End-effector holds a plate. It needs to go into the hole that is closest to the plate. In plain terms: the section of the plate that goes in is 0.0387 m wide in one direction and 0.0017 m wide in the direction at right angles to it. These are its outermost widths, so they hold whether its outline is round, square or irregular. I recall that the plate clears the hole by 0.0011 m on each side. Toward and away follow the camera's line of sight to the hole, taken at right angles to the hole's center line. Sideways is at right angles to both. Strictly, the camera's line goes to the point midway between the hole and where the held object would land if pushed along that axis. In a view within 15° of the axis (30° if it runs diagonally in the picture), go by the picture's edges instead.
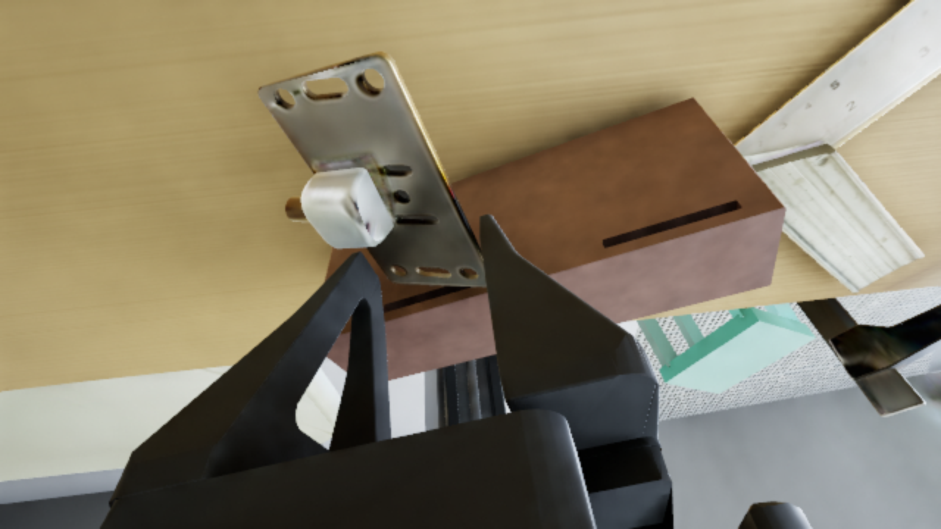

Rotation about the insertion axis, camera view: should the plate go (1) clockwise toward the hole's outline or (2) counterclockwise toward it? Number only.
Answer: 2

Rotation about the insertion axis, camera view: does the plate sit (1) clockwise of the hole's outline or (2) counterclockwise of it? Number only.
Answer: 1

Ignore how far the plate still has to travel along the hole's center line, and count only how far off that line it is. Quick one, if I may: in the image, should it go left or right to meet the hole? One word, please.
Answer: left

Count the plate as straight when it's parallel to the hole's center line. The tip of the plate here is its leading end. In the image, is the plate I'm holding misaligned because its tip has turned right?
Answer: No

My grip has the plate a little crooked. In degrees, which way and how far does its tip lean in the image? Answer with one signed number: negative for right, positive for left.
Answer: 4°

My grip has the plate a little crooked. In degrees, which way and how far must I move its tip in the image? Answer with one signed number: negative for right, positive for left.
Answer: -4°

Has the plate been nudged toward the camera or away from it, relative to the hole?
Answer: Toward it

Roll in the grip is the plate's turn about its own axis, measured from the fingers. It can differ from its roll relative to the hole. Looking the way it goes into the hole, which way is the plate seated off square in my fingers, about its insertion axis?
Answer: Clockwise

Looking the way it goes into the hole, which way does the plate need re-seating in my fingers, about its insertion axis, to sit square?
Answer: Counterclockwise

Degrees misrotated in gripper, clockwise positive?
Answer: +23°
